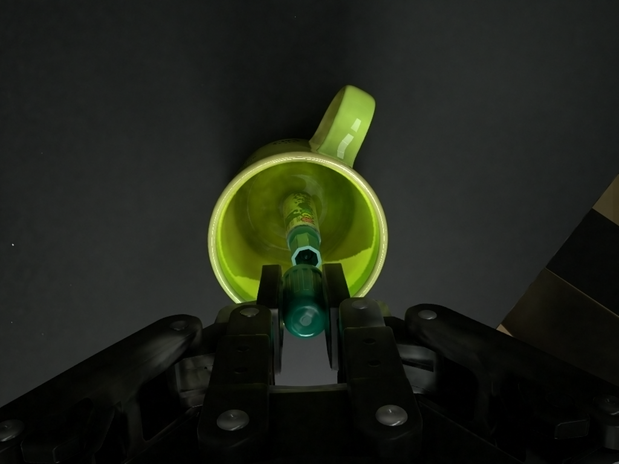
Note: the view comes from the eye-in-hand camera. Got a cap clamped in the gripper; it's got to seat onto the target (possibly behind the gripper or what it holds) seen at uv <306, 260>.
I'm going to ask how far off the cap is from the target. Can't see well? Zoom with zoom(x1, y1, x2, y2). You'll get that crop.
zoom(250, 220, 360, 330)
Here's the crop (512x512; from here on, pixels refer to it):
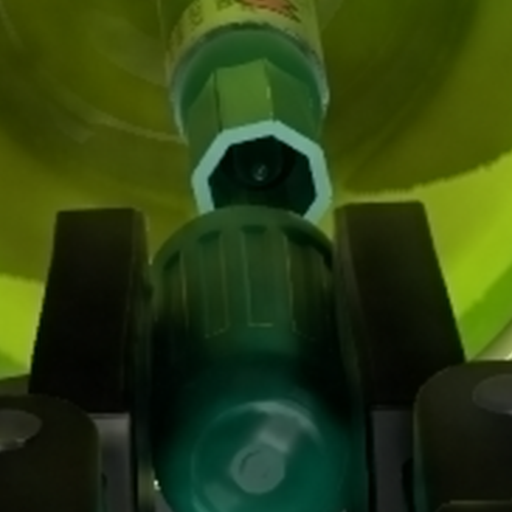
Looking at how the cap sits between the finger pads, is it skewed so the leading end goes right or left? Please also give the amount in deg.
Left, 1°
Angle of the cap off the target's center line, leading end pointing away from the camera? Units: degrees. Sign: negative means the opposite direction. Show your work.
Leading end at x=247, y=303
30 mm back along its center line: x=259, y=448
If it were straight, that would be at x=263, y=452
The difference has a component of 4.4 px toward the camera
At about 13.33 px/mm, that's 4.4 / 13.33 = 0.3 mm
Its back end leans asin(0.3 / 30) = 1° that way, so its leading end points away from the camera
So: 1
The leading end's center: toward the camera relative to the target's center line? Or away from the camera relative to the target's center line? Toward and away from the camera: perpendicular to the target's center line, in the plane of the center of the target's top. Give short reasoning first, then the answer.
Leading end at x=247, y=303, target at x=262, y=187
Gap along the axis ≈ 25.3 mm
Pushed straight on, it lands at x=237, y=207
Its miss has a component of 16.1 px away from the camera
Scale that way ≈ 10.47 px/mm
Offset = 16.1 / 10.47 = 1.5 mm
So: Away
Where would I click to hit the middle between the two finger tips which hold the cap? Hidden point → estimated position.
x=252, y=328
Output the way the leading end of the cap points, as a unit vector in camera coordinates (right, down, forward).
[-0.04, -0.24, 0.97]
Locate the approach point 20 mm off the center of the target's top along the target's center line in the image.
x=272, y=260
